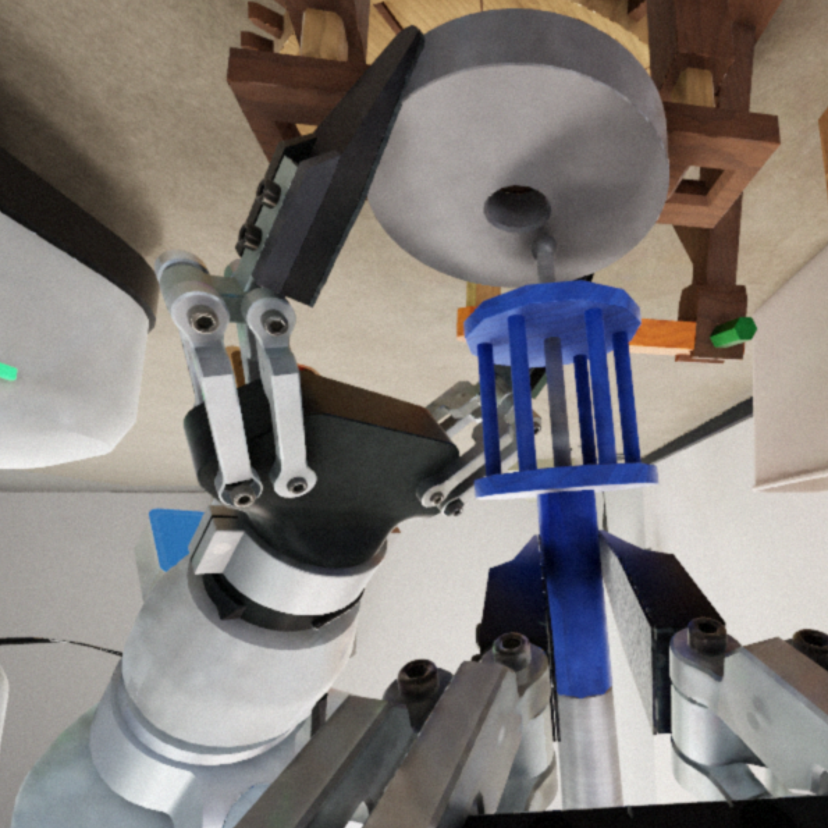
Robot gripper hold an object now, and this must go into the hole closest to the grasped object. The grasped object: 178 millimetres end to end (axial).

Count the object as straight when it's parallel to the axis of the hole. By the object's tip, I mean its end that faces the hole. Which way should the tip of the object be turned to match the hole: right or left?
Right
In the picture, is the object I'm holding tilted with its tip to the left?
Yes
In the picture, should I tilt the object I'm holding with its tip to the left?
No
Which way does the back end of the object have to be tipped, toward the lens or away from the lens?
Toward the lens
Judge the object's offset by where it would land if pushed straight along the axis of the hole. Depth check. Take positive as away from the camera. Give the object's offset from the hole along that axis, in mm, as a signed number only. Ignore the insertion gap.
+9.7
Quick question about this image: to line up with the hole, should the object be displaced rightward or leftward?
It should be displaced leftward.
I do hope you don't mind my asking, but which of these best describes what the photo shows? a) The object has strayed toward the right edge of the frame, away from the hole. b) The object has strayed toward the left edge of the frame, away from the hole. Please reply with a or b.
a
